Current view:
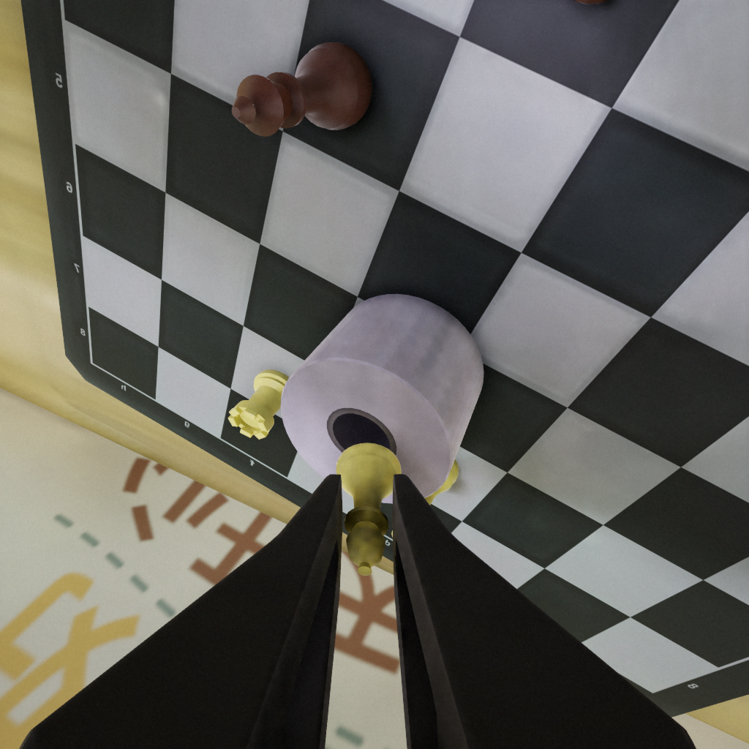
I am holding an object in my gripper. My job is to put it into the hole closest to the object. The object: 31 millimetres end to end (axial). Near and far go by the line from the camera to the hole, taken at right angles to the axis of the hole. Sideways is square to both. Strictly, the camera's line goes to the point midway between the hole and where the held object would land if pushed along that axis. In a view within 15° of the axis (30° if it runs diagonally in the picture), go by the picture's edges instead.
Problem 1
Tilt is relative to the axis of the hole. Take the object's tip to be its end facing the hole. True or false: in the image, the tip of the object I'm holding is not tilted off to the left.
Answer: False

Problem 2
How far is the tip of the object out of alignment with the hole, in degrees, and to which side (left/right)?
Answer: 18 degrees, left

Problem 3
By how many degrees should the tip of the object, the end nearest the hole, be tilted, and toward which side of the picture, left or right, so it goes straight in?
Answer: 18° to the right

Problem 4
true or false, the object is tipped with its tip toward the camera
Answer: false

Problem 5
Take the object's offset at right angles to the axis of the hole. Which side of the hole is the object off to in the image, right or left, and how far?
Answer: Right, 5.8 mm

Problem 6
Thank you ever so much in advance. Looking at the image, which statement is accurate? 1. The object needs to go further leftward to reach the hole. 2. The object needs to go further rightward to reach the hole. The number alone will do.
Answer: 1

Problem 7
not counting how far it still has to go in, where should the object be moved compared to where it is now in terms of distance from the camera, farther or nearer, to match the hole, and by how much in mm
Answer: farther, 2.7 mm

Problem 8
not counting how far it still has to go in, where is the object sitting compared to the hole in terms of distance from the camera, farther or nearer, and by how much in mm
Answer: nearer, 2.7 mm

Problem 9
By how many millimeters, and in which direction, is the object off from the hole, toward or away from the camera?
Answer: 2.7 mm toward the camera
